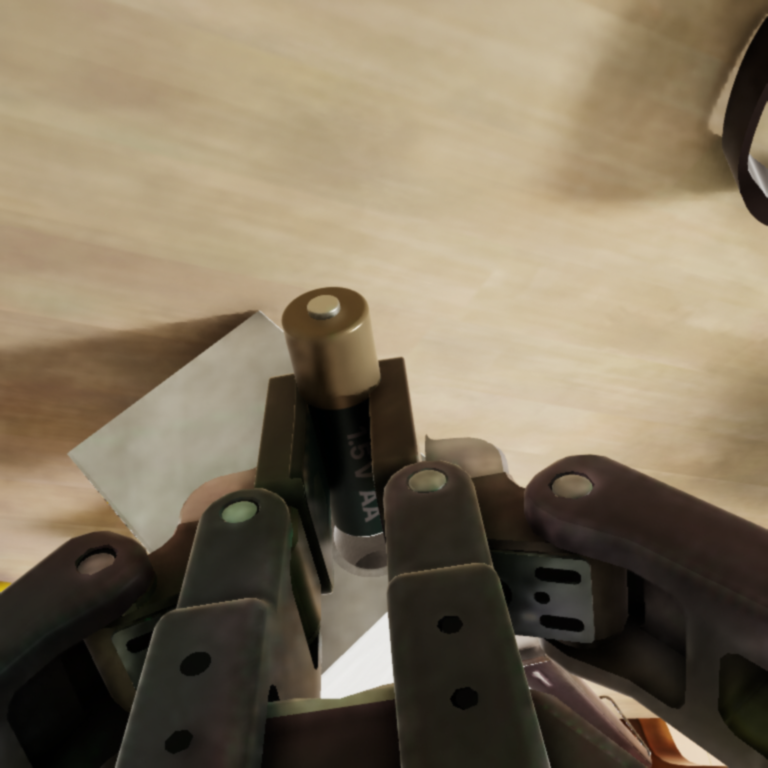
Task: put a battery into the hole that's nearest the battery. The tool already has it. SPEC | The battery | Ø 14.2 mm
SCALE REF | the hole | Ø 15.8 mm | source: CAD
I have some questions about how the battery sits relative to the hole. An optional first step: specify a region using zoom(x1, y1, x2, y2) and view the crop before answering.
zoom(200, 280, 540, 620)
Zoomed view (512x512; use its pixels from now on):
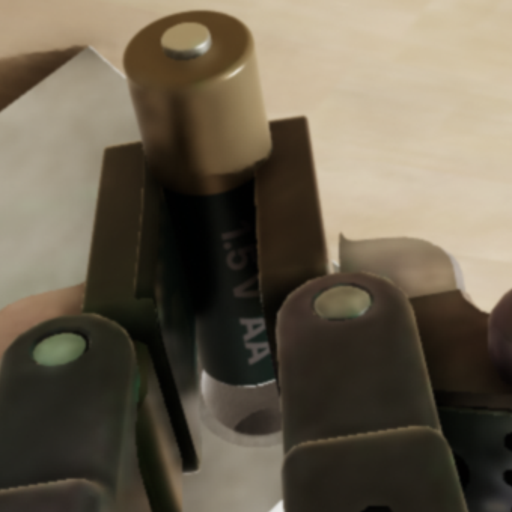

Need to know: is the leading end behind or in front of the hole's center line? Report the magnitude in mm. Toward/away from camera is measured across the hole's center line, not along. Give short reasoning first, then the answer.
Leading end at [251, 349], hole at [258, 380]
Gap along the axis ≈ 9.9 mm
Pushed straight in, it lands at [257, 379]
Its miss has a component of 1.4 px away from the viewer
Scale that way ≈ 6.79 px/mm
Offset = 1.4 / 6.79 = 0.2 mm
Answer: 0.2 mm behind

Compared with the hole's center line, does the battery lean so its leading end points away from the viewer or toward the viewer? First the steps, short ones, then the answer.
Leading end at [251, 349]
50 mm back along its center line: [185, 38]
If it were straight, that would be at [206, 137]
The difference has a component of 114.2 px away from the viewer
At about 7.94 px/mm, that's 114.2 / 7.94 = 14.4 mm
Its back end leans asin(14.4 / 50) = 17° that way, so its leading end points toward the viewer
Answer: toward
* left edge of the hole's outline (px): [202, 392]
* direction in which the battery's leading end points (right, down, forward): [0.12, 0.75, 0.65]
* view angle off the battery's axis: 41°
